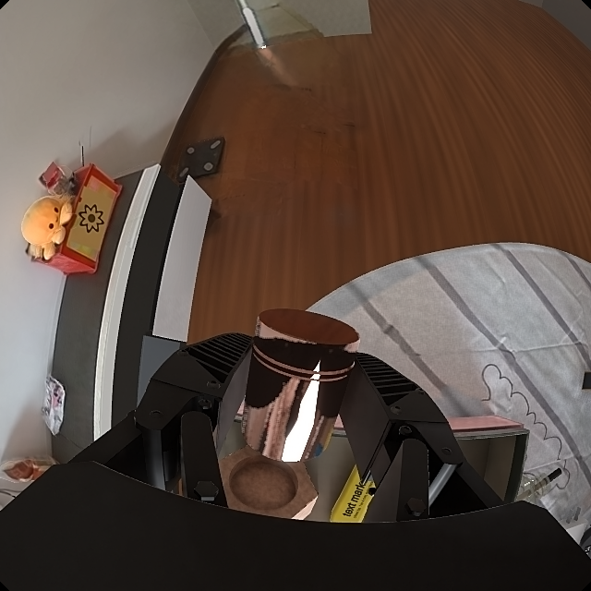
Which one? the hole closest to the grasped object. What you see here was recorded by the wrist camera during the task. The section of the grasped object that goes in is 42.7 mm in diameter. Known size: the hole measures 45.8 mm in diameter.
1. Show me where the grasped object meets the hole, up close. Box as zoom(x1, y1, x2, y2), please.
zoom(120, 231, 480, 591)
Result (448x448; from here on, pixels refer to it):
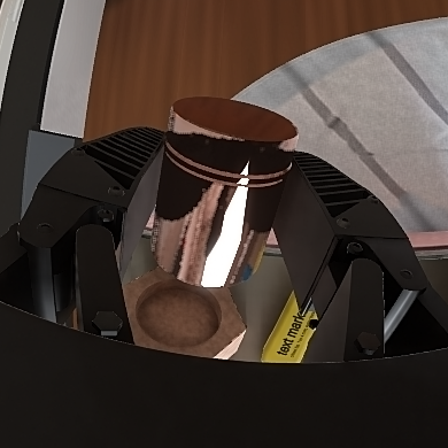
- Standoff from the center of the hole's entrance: 65 mm
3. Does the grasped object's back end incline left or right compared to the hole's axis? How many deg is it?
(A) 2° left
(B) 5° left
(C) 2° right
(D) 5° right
C
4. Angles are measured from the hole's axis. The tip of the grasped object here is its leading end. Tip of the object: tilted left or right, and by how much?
Left by 2°
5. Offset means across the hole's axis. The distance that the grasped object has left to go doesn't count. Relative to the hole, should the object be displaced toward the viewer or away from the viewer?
Away from the viewer
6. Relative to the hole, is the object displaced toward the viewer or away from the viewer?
Toward the viewer
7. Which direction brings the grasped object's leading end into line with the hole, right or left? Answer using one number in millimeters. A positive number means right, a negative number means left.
-7
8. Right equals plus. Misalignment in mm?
7 mm
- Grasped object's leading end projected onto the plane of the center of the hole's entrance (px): (189,330)
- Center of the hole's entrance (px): (178,311)
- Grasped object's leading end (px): (205,251)
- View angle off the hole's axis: 33°
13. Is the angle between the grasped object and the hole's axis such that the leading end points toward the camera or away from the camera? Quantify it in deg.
8° toward
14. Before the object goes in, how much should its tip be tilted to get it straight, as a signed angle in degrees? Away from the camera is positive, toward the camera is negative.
+8°
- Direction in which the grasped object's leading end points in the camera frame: [-0.19, 0.96, 0.19]
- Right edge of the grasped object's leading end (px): (258,260)
